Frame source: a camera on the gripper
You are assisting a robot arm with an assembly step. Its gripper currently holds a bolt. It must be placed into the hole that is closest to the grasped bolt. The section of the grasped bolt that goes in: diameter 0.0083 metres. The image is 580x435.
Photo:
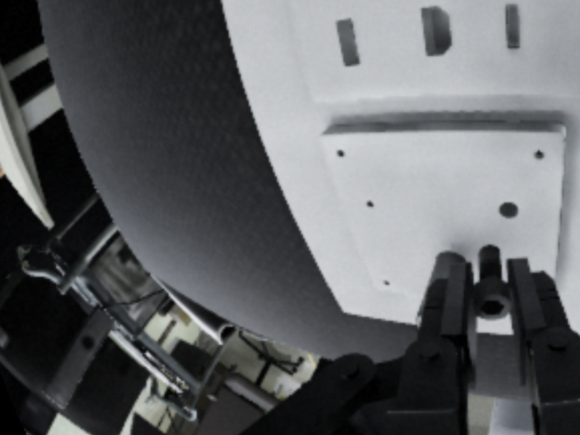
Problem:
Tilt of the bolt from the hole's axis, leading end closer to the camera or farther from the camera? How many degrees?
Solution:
8° farther

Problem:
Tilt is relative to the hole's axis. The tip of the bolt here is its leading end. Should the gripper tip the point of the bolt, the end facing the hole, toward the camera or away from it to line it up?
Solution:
Toward the camera

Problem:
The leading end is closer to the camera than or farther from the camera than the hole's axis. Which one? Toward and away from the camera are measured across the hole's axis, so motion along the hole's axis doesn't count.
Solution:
Closer

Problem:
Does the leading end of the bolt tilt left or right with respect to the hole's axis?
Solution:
Left

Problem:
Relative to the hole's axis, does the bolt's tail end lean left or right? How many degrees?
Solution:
10° right

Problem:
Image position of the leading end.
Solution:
[489, 252]

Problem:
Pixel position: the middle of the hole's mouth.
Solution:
[508, 210]

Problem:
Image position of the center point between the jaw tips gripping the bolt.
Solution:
[491, 295]

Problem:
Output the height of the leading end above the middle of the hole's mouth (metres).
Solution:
0.0314

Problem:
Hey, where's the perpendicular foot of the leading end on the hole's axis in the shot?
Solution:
[499, 260]

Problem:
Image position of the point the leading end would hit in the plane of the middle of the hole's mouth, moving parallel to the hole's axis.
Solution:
[500, 202]
